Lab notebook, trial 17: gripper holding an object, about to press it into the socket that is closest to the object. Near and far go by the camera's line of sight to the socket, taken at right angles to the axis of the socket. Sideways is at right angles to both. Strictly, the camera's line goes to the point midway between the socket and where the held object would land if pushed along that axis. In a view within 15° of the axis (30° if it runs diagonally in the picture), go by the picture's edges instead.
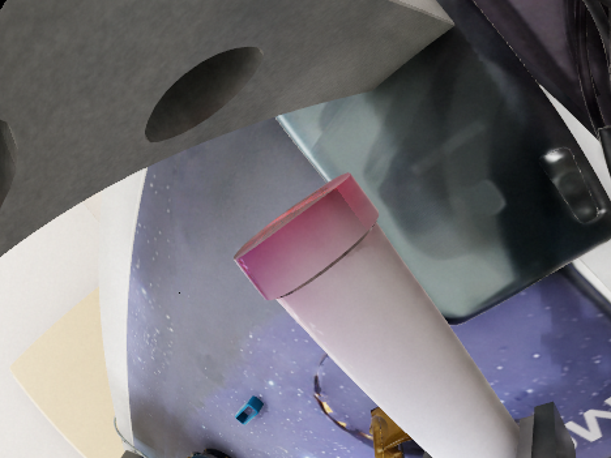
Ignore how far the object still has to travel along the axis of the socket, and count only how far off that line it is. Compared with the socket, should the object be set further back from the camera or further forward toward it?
Further back
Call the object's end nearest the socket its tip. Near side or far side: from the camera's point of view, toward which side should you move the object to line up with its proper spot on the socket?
Far side
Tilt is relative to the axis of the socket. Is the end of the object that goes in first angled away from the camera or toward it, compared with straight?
toward
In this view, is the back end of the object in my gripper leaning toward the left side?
Yes
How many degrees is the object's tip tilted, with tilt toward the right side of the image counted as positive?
4°
